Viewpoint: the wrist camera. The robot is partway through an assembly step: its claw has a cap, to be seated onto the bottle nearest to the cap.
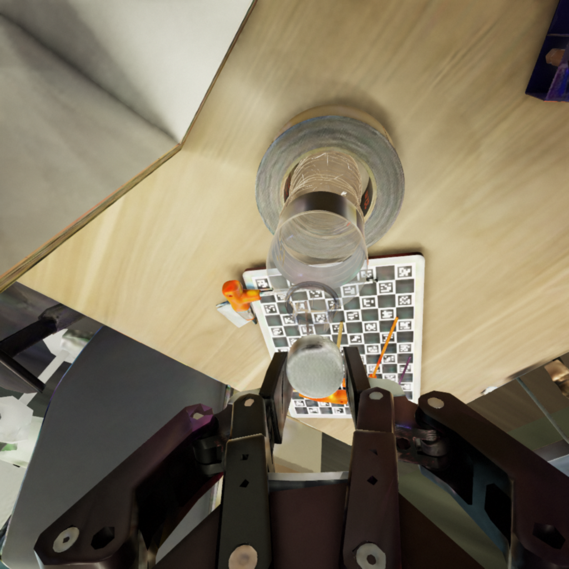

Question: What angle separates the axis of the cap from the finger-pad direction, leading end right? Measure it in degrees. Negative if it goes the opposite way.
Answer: 1
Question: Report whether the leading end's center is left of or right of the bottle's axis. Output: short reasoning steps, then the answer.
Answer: Leading end at (315, 360), bottle at (312, 321)
Gap along the axis ≈ 24.2 mm
Pushed straight on, it lands at (317, 324)
Its miss has a component of 5.9 px right
Scale that way ≈ 1.91 px/mm
Offset = 5.9 / 1.91 = 3.1 mm
Answer: Right
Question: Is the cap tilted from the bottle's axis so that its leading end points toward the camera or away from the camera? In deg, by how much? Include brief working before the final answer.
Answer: Leading end at (315, 360)
10 mm back along its center line: (314, 371)
If it were straight, that would be at (313, 377)
The difference has a component of 5.2 px toward the camera
At about 1.44 px/mm, that's 5.2 / 1.44 = 3.6 mm
Its back end leans asin(3.6 / 10) = 21° that way, so its leading end points away from the camera
Answer: Away, 21 degrees
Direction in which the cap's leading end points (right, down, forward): [0.12, -0.27, 0.96]
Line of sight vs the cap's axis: 28 degrees
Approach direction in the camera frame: [0.13, -0.60, 0.79]
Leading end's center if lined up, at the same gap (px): (308, 356)
